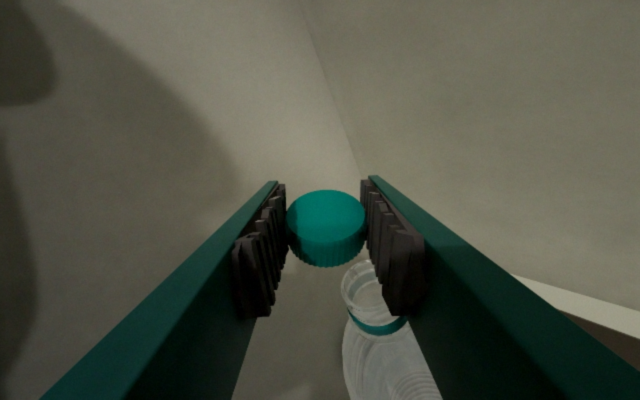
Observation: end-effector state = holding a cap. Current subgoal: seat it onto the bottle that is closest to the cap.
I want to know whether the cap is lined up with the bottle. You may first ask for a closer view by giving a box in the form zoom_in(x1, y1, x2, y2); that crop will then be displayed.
zoom_in(280, 170, 470, 360)
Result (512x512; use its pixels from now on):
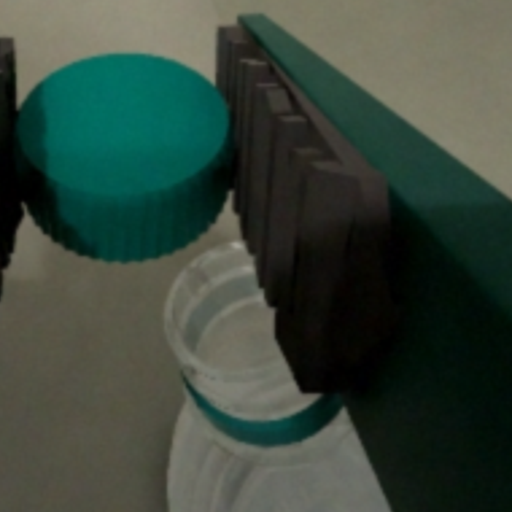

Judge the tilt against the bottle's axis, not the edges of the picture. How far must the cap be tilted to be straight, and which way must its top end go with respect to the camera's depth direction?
18 degrees, top end away from the camera

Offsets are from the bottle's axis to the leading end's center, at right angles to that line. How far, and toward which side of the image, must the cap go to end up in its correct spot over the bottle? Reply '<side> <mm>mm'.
right 7.8mm

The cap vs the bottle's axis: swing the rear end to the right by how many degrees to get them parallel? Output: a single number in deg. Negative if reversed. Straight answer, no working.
-17
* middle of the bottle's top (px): (238, 298)
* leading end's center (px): (124, 170)
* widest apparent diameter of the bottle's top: 166 px
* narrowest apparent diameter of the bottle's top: 139 px
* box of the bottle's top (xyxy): [162, 237, 325, 379]
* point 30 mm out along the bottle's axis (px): (176, 161)
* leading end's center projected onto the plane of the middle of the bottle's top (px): (191, 303)
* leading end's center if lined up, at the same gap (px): (176, 159)
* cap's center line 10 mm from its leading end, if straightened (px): (98, 118)
